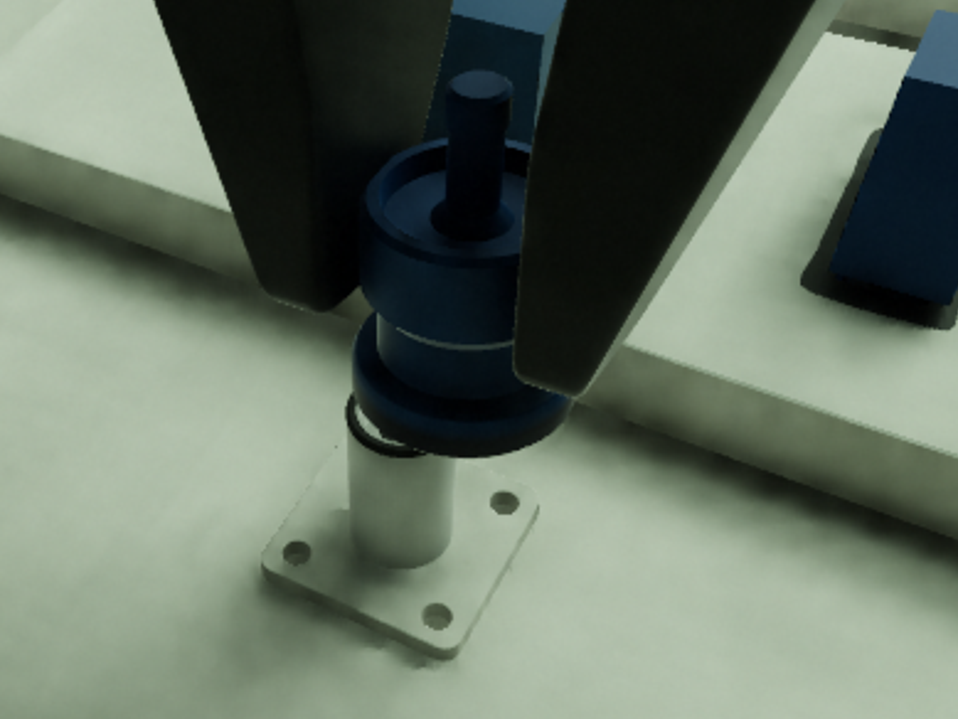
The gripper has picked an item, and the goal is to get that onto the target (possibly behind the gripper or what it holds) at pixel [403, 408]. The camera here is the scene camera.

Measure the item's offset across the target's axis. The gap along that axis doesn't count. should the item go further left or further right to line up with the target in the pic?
further left
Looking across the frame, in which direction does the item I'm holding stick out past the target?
To the right.
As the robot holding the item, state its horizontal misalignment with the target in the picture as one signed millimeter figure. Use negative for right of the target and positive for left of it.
-4.0 mm
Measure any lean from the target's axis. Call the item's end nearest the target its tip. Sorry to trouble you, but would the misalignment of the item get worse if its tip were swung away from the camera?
No
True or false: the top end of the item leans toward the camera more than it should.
False
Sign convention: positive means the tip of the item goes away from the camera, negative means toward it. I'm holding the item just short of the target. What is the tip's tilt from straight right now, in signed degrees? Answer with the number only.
-6
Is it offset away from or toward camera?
Toward
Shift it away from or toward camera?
Away
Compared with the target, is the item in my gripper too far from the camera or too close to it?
It's too close to the camera.
